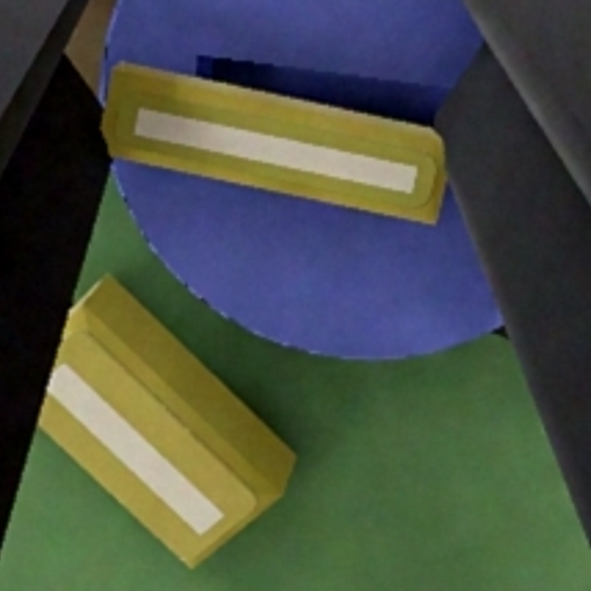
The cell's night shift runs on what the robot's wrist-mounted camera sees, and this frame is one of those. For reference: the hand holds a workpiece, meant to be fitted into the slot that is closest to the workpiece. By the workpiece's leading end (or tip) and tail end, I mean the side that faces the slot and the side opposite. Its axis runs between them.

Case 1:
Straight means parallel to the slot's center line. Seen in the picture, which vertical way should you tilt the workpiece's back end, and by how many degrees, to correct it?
Down, 9°
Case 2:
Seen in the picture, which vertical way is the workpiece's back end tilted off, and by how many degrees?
Up, 9°
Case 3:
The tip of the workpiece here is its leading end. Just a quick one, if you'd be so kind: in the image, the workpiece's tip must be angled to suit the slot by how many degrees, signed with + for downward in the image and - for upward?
-9°
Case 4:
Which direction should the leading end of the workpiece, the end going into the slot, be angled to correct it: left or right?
right
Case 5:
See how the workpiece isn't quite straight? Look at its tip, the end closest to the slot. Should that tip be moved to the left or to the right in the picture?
Right
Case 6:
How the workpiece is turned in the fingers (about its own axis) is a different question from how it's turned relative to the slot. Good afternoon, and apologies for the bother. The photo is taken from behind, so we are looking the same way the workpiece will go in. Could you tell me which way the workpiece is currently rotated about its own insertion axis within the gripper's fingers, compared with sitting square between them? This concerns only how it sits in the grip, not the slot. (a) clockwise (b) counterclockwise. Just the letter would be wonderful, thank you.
a
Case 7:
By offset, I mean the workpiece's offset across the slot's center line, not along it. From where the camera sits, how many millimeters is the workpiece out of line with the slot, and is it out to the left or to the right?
7 mm, to the left
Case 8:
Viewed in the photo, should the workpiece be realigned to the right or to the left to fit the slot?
Right
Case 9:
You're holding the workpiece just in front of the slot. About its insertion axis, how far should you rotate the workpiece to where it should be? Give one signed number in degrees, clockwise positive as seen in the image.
-6°
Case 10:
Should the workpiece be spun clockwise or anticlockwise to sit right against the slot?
anticlockwise
